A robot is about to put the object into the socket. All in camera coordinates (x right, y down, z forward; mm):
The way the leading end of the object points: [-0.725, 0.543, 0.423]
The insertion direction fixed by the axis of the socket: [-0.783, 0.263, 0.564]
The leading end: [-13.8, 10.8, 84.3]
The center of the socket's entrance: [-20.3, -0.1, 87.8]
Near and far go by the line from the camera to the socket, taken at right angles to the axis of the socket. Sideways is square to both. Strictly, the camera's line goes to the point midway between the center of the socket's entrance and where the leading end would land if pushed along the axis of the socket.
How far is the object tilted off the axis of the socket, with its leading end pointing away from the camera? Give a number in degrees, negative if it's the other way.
-8

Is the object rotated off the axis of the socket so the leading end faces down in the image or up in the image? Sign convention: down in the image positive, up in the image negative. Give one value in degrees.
16

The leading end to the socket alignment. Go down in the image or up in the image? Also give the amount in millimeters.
up, 12 mm
